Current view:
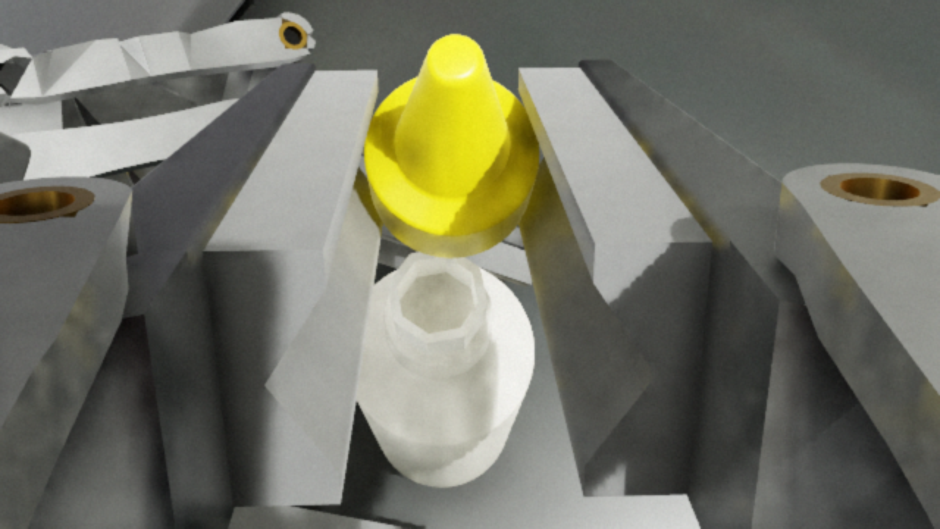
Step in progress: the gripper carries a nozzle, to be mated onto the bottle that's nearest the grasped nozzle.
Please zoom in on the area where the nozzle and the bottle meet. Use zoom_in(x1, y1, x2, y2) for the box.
zoom_in(160, 0, 600, 440)
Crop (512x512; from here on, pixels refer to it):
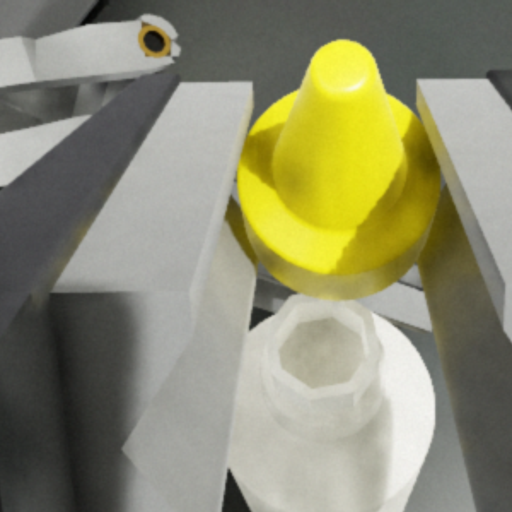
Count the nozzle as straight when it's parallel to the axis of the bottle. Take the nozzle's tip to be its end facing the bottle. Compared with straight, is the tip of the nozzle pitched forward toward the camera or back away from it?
The tip is pitched back away from the camera.
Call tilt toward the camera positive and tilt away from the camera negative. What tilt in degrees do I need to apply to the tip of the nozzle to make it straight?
+3°
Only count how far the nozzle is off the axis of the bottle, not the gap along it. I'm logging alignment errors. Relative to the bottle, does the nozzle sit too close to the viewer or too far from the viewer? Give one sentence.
It sits too far from the viewer.
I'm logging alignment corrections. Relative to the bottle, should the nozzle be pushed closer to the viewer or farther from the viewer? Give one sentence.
It should be pushed closer to the viewer.
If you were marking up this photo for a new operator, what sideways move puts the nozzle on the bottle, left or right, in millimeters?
Left, 2.0 mm
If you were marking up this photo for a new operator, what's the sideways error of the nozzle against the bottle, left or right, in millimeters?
Right, 2.0 mm
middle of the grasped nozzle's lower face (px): [337, 212]
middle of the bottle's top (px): [322, 342]
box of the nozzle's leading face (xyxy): [244, 125, 430, 302]
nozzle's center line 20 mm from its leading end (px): [340, 138]
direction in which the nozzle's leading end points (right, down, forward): [-0.03, 0.25, 0.97]
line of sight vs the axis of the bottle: 16°
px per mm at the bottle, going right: 7.7
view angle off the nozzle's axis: 19°
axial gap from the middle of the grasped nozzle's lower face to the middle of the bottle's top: 29.7 mm
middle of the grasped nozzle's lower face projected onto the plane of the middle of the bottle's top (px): [336, 299]
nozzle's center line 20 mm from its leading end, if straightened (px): [338, 126]
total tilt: 3°
